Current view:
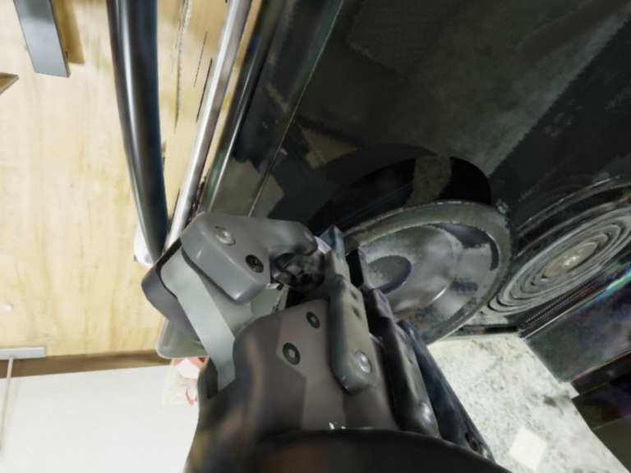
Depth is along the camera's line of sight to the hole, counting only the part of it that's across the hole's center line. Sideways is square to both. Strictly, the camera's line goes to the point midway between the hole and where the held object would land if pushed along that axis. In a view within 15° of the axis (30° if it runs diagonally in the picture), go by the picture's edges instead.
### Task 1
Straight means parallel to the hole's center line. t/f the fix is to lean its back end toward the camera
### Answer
false
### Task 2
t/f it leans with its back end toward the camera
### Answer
true
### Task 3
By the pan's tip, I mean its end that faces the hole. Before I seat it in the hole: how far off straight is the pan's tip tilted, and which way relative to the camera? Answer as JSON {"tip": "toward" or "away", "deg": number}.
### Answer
{"tip": "away", "deg": 5}
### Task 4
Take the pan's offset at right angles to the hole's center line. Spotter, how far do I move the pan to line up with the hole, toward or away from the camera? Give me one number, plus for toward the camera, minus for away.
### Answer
+11 mm
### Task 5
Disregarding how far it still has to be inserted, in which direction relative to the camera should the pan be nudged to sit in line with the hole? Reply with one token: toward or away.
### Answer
toward
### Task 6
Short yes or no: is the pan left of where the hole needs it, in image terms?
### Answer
Yes
